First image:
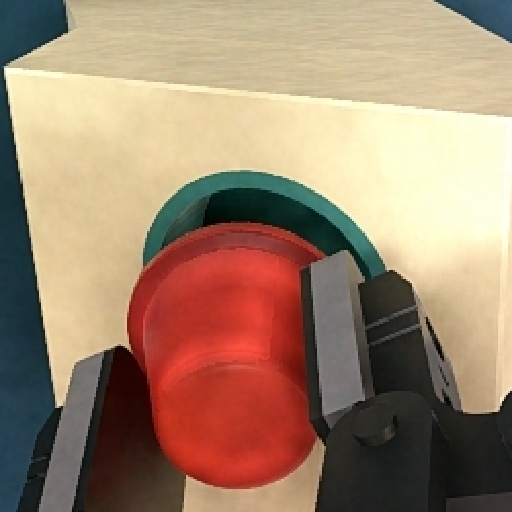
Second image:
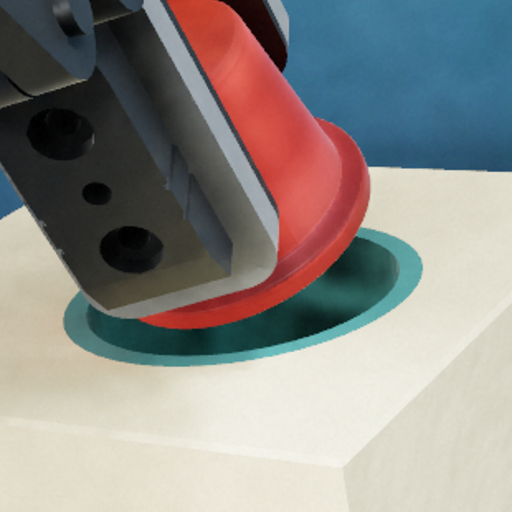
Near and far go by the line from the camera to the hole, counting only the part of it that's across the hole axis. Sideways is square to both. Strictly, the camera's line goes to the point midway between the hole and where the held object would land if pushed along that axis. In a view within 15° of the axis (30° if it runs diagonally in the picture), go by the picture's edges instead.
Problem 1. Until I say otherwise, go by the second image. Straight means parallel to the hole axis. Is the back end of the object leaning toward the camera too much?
Yes
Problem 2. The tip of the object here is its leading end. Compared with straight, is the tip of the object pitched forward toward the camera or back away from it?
The tip is pitched back away from the camera.
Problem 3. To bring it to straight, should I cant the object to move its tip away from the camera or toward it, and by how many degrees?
Tip toward the camera, 19°
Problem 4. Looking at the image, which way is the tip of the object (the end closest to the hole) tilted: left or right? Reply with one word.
right
